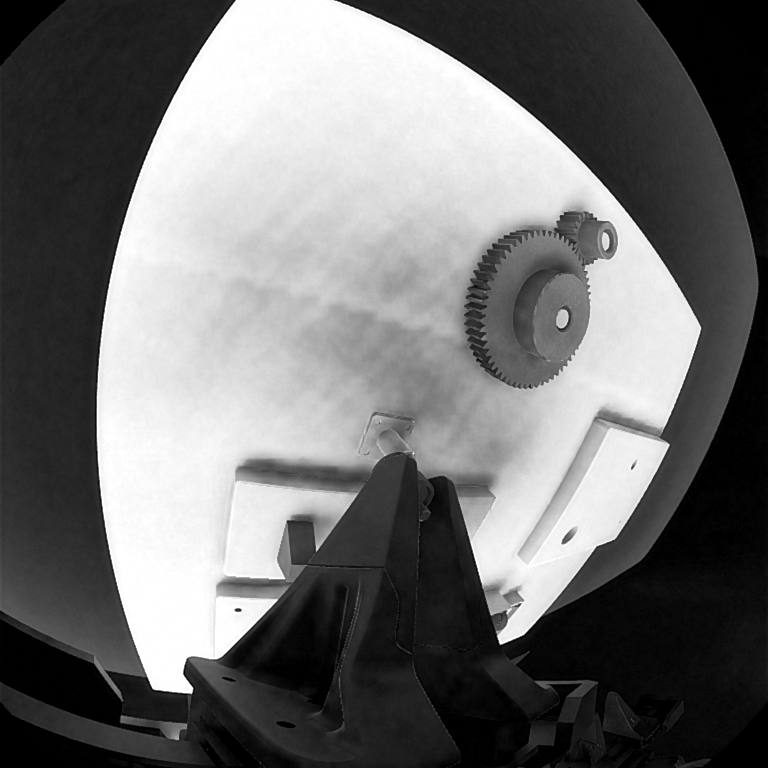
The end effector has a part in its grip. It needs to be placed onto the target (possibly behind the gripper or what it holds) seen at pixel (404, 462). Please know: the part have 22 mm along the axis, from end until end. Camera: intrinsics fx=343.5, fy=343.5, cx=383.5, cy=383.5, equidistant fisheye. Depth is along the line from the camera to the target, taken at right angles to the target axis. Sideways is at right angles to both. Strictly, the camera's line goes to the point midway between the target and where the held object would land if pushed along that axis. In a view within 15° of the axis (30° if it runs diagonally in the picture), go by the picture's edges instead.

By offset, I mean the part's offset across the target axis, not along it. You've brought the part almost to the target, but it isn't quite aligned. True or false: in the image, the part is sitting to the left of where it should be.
True

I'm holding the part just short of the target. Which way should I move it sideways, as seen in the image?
Right.
